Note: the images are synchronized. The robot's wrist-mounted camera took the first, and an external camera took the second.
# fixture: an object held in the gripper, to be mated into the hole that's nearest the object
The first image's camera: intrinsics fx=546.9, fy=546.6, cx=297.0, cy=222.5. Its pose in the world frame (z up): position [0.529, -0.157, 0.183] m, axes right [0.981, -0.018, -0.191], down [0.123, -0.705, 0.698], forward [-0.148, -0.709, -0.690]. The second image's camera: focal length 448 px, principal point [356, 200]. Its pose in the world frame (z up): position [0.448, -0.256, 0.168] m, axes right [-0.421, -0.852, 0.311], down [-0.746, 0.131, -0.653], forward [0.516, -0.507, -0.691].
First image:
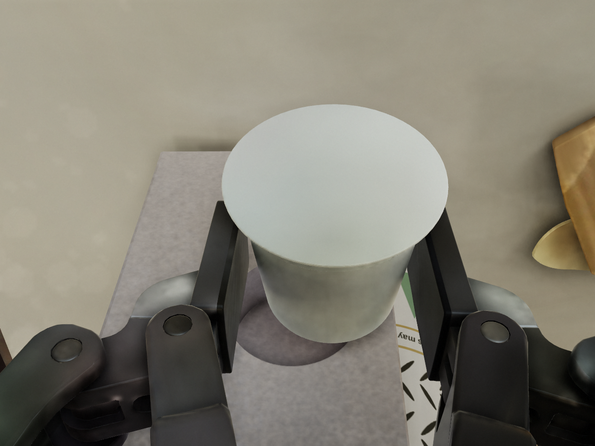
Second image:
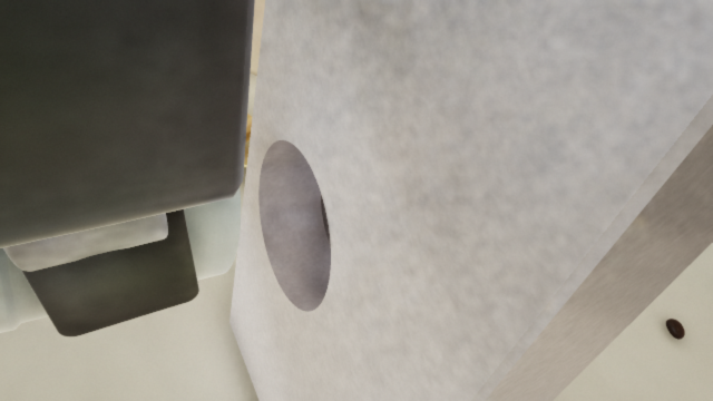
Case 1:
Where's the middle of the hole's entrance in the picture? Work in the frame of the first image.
[293, 306]

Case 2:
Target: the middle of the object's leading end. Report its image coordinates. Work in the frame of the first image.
[330, 284]

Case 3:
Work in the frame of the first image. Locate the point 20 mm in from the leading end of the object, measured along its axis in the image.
[331, 241]

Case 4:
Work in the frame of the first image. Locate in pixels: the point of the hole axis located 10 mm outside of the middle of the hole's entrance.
[292, 286]

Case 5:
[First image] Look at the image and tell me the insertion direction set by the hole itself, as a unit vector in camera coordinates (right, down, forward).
[0.03, 0.71, 0.71]

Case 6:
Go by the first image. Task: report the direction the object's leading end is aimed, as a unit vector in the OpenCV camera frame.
[0.03, 0.64, 0.77]

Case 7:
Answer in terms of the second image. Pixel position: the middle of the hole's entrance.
[289, 226]

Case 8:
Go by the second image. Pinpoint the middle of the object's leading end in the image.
[213, 195]

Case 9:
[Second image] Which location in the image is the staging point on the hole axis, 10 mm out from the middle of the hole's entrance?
[249, 233]

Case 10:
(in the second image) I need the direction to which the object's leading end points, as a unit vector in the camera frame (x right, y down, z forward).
[0.82, -0.07, 0.56]

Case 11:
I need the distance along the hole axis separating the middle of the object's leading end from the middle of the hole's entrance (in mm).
15.2 mm

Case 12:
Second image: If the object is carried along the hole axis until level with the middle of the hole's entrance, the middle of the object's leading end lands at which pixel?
[274, 187]

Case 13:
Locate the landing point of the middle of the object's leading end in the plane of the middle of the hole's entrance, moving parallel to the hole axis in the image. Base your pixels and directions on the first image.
[329, 315]

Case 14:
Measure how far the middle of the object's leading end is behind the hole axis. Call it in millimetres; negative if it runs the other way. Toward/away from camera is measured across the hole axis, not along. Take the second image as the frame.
+5.9

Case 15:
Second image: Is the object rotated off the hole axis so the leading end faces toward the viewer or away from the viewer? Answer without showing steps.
Away

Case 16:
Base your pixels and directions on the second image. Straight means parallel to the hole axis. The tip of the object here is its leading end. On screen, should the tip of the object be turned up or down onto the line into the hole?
up
